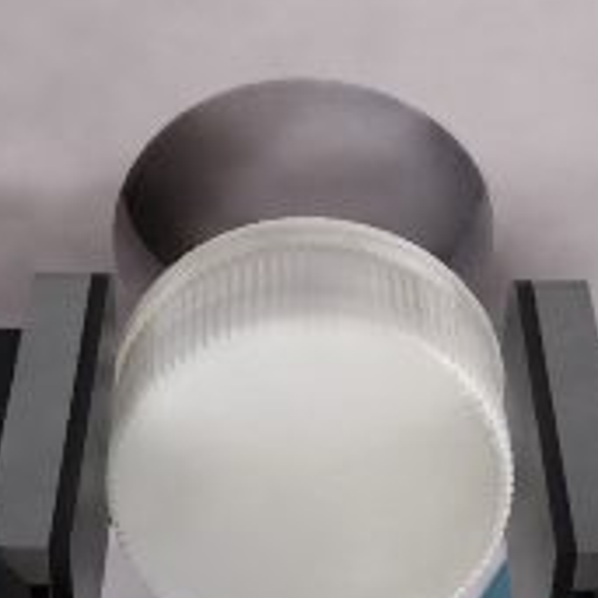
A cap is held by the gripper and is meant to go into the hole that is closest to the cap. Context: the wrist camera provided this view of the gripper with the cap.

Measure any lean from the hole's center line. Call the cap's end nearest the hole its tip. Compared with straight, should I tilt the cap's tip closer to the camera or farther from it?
Closer to the camera.
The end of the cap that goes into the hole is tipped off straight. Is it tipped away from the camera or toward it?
away
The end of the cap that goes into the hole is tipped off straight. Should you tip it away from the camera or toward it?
toward
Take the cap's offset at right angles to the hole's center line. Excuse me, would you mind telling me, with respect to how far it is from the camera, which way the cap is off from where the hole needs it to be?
Too far from the camera
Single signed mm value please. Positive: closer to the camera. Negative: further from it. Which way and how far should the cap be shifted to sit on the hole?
5.7
